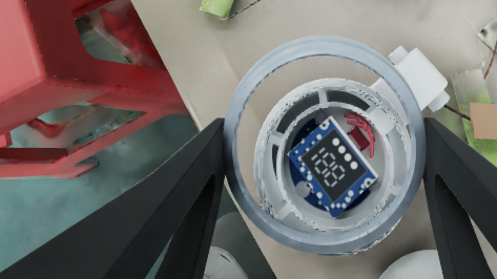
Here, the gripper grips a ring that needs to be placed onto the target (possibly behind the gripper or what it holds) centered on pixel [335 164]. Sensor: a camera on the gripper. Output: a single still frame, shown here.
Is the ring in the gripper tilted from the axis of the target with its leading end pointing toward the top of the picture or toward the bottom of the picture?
up
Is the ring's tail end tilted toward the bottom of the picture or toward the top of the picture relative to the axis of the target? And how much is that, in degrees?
down, 13°
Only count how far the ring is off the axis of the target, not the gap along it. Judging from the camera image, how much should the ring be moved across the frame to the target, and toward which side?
4.3 mm toward the right
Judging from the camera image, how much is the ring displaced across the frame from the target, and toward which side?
4.3 mm toward the left
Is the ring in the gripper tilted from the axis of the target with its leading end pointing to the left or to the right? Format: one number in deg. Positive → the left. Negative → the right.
-1
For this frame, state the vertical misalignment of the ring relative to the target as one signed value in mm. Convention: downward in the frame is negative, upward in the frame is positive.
+10.9 mm
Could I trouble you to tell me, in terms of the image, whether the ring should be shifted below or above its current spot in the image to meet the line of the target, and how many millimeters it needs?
Below, 10.9 mm
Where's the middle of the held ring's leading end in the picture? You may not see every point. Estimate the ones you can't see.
(323, 133)
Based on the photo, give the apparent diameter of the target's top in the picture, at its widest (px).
169 px
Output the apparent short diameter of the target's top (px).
152 px
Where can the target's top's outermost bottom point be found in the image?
(336, 255)
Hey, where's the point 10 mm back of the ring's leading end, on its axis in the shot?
(323, 144)
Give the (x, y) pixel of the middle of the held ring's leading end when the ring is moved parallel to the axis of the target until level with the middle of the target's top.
(322, 130)
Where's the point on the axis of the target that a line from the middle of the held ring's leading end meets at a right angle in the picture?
(338, 173)
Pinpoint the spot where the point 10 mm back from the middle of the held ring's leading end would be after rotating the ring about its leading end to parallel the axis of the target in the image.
(324, 136)
